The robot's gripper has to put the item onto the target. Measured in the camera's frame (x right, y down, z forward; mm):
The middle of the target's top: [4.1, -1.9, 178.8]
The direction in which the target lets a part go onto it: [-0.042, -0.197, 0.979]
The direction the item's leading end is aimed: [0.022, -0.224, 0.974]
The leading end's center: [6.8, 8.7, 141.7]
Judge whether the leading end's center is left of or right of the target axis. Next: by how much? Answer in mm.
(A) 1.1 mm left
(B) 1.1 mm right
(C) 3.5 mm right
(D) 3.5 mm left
B

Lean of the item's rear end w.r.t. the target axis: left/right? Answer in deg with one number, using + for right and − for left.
-4

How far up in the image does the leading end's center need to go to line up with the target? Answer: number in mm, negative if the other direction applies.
3.1

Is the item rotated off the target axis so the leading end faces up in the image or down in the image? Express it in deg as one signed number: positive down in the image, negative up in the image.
-2
